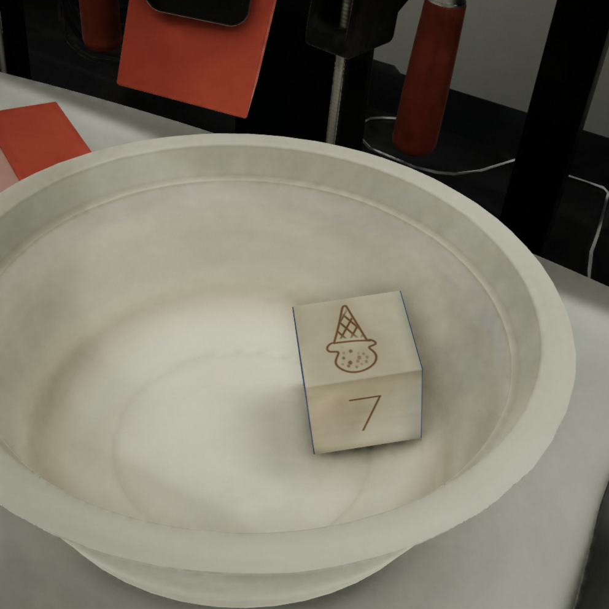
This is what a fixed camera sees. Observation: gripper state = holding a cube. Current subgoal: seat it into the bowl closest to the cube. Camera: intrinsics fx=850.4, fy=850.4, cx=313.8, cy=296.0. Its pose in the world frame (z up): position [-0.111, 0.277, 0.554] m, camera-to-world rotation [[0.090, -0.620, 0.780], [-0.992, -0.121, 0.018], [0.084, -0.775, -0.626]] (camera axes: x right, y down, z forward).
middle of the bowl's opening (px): [250, 287]
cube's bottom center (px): [191, 83]
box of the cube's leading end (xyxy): [115, 50, 257, 119]
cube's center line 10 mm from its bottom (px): [199, 42]
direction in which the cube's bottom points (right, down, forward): [-0.26, 0.82, 0.50]
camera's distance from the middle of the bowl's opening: 20.6 cm
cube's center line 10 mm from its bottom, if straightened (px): [191, 43]
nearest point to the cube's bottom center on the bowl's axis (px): [257, 148]
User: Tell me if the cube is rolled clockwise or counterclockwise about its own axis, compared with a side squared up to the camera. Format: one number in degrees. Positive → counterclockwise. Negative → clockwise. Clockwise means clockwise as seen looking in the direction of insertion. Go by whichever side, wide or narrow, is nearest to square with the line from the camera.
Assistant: -4.8
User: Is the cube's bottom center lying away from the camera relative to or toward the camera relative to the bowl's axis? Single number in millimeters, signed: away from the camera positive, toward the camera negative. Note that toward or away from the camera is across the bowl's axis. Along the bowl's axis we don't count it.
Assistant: 30.1
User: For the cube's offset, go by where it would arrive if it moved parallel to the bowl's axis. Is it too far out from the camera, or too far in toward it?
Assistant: Too far out from the camera, 30.1 mm.
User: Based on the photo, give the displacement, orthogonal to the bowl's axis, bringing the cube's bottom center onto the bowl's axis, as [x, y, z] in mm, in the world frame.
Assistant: [-27.3, -19.7, 0.0]
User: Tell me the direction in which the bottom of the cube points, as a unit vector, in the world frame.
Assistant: [-0.14, 0.17, -0.98]
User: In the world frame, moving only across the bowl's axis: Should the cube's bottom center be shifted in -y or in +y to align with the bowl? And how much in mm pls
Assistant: -y, 19.7 mm
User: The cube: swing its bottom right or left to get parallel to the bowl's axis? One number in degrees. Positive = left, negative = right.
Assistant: -10.9
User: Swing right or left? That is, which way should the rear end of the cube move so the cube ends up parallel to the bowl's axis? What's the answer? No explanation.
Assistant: left
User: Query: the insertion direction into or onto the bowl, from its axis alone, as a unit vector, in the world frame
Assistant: [0.00, 0.00, -1.00]
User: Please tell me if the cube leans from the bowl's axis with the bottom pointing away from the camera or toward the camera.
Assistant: toward
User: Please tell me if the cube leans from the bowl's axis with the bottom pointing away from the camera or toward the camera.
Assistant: toward
